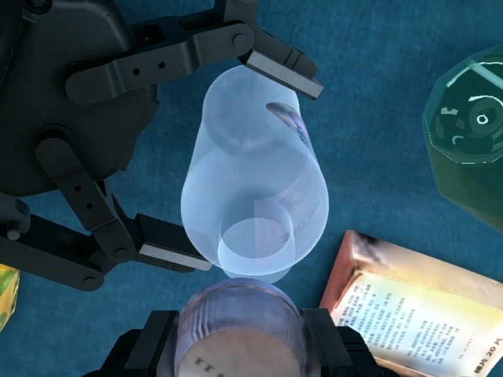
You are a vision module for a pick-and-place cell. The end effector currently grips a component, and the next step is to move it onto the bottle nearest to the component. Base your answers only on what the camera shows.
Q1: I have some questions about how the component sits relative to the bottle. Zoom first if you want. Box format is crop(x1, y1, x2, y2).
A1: crop(120, 147, 350, 377)
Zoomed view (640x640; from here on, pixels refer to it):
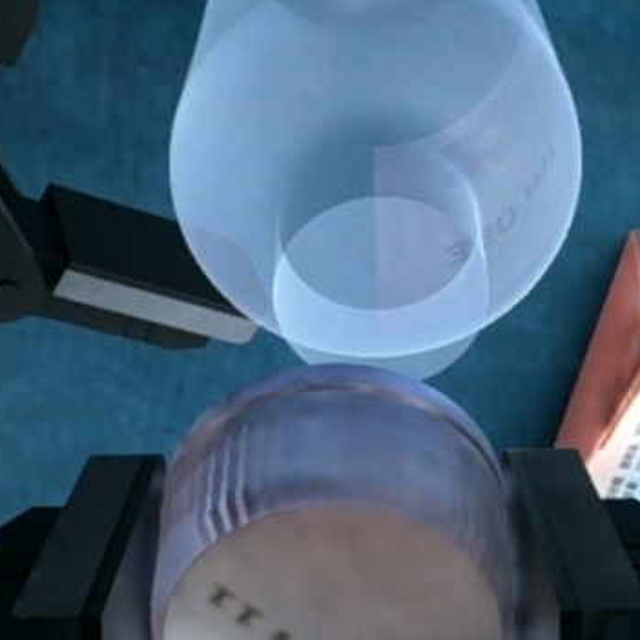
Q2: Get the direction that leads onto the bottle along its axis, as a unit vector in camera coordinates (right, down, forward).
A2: [-0.02, -0.37, 0.93]
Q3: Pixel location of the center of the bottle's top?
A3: (381,294)
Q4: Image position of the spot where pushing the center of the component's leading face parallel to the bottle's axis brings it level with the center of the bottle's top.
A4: (332,331)
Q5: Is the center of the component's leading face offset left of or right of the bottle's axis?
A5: left
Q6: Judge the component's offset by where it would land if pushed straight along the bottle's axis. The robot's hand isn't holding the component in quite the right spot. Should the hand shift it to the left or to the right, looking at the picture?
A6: It should shift it to the right.
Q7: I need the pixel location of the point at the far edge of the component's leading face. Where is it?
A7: (340,633)
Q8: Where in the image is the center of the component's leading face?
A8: (334,503)
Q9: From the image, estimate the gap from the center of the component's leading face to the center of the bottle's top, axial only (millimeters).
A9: 34
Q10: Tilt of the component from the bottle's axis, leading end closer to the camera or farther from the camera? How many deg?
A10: 3.9° closer
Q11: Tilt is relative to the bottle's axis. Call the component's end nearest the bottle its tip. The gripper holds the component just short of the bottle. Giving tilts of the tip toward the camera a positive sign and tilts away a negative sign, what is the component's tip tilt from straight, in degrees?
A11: +3.9°
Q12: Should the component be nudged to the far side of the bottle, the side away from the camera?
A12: No
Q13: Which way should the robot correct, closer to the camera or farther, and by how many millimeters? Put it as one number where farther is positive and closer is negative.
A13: -5 mm
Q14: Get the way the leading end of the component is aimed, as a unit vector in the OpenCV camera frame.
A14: [-0.02, -0.43, 0.90]
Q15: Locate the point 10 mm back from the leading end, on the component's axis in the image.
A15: (334,576)
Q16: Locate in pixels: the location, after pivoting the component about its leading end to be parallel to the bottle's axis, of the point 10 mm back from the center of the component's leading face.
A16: (334,570)
